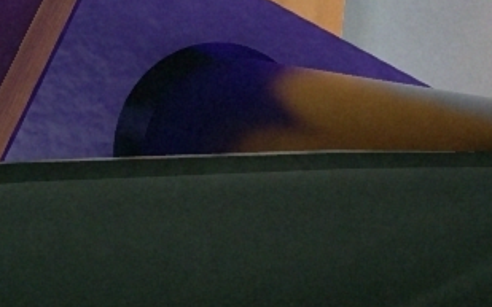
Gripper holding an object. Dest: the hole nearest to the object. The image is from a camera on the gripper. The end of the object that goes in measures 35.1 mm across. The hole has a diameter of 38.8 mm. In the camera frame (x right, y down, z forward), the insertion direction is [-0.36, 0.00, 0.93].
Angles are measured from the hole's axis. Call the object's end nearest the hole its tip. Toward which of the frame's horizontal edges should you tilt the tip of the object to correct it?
Toward the bottom edge
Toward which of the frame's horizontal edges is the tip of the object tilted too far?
Toward the top edge
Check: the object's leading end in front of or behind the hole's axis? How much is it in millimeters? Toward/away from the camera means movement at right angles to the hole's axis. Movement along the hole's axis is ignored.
behind, 2.5 mm
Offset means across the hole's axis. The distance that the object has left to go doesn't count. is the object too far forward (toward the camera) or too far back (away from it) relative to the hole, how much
too far back, 2.5 mm
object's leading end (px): (236, 155)
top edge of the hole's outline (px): (237, 44)
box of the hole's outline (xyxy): [113, 42, 317, 256]
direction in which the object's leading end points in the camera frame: [-0.33, -0.06, 0.94]
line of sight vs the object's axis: 19°
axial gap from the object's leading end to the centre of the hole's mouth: 2.7 mm
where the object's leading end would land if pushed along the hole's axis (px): (231, 154)
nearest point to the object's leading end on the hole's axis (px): (223, 150)
